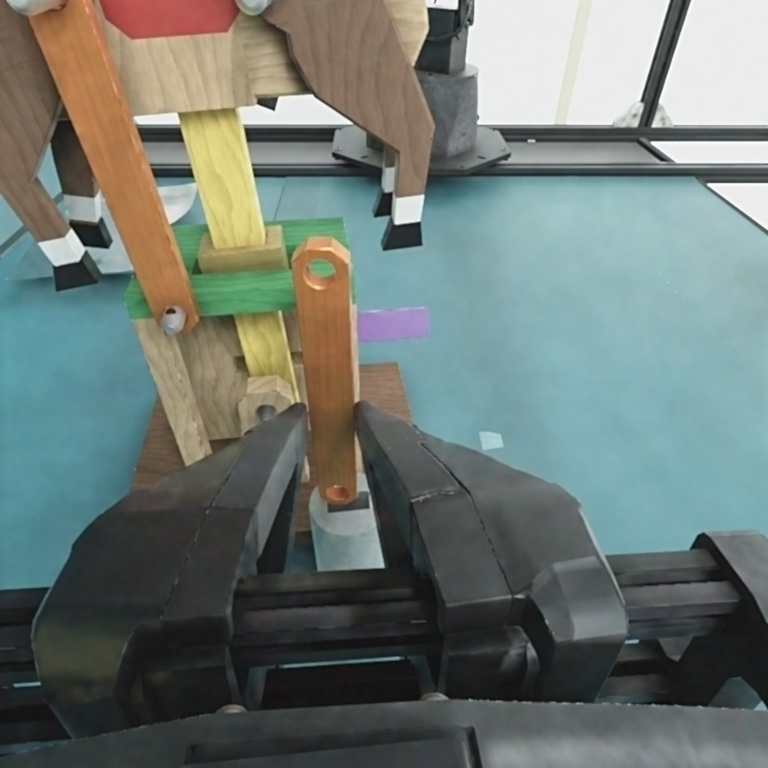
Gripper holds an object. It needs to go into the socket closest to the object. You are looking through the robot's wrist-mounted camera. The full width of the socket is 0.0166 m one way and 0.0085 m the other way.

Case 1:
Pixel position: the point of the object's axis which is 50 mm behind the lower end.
[332, 402]
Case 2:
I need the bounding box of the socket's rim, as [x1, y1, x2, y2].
[325, 490, 370, 513]
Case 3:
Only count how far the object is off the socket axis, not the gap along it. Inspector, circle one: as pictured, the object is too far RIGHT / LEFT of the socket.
Left
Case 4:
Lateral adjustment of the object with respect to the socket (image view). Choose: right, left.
Right
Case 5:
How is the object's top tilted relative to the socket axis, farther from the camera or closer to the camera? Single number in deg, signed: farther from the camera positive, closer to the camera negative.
-1
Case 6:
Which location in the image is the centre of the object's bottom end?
[339, 497]
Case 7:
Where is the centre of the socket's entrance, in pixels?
[347, 501]
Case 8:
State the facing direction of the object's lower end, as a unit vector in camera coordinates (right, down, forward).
[-0.01, 0.74, 0.67]
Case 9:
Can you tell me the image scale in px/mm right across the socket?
2.6
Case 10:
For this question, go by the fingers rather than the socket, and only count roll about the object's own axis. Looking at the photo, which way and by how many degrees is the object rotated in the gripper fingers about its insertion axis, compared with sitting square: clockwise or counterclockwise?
clockwise, 5°
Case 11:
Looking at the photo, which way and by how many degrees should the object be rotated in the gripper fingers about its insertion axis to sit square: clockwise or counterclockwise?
counterclockwise, 5°
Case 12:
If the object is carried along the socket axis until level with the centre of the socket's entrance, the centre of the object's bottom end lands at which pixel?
[339, 503]
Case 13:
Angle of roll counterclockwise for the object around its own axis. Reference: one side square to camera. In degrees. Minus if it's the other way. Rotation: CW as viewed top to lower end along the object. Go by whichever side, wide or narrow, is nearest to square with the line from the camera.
-8
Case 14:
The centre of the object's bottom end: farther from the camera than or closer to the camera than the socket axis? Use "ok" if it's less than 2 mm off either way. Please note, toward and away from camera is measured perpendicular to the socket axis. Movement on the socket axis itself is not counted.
ok
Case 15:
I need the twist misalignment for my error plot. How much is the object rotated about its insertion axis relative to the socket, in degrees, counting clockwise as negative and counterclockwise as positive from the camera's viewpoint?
-8°
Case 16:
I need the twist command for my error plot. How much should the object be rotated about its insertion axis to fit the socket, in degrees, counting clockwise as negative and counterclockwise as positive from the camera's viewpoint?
8°
